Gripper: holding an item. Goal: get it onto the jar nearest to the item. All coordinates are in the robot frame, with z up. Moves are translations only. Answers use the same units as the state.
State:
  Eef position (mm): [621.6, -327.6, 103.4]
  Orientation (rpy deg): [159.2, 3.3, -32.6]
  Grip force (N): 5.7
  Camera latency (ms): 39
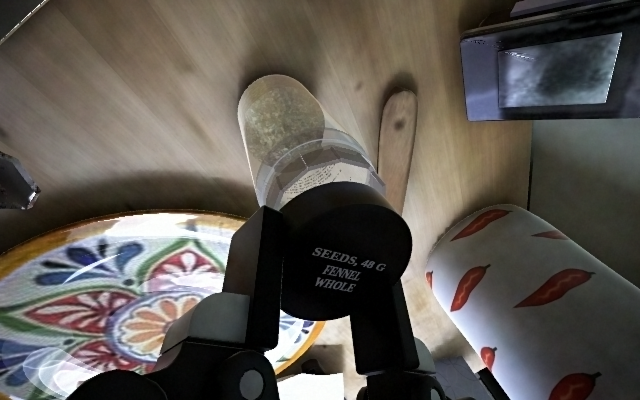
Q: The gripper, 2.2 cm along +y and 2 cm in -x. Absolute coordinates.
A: [601.6, -305.6, 103.4]
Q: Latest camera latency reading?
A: 39 ms
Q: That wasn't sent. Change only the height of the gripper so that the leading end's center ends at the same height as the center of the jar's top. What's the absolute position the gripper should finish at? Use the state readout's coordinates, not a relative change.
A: [621.6, -327.6, 98.8]
